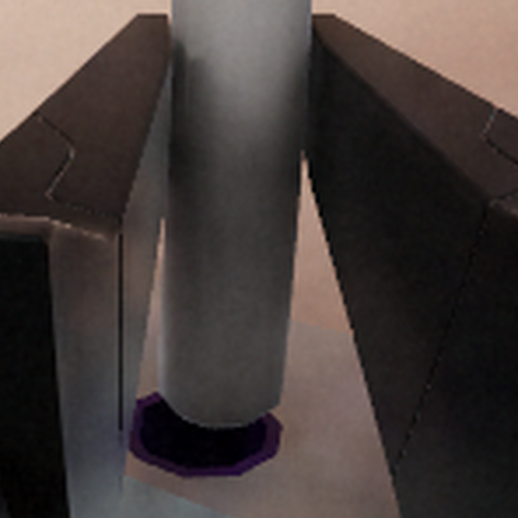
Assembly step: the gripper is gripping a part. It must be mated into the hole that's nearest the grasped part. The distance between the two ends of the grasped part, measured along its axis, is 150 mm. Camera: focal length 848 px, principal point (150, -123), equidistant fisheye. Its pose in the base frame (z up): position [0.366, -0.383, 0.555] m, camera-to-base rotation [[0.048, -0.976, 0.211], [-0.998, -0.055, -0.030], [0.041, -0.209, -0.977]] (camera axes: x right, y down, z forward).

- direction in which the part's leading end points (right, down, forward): [-0.03, 1.00, -0.02]
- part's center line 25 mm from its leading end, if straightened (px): (236, 241)
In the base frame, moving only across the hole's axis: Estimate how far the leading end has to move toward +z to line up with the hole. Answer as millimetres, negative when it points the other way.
1.8
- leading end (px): (219, 403)
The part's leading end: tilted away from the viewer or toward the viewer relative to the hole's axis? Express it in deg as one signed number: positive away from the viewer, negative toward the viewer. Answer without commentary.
-1
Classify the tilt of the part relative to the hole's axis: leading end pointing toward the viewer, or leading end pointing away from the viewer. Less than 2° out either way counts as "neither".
neither
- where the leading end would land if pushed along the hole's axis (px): (217, 421)
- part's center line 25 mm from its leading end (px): (231, 240)
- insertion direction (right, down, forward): [-0.06, 1.00, -0.01]
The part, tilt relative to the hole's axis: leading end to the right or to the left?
right
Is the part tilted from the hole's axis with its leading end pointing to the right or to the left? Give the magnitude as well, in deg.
2° right
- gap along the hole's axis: 3.2 mm
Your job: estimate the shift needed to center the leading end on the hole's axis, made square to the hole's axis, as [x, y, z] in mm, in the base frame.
[-0.4, 2.4, 1.8]
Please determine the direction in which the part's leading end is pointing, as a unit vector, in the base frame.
[-0.98, -0.02, -0.19]
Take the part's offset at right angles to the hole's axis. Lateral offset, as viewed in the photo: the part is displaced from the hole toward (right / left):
Right
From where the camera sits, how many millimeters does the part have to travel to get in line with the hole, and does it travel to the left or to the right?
2.1 mm, to the left
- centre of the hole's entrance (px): (201, 428)
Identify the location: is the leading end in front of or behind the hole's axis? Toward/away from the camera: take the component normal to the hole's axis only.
behind
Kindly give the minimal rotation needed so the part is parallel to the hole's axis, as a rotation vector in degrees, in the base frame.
[0, -1, -1]
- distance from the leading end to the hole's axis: 3.1 mm
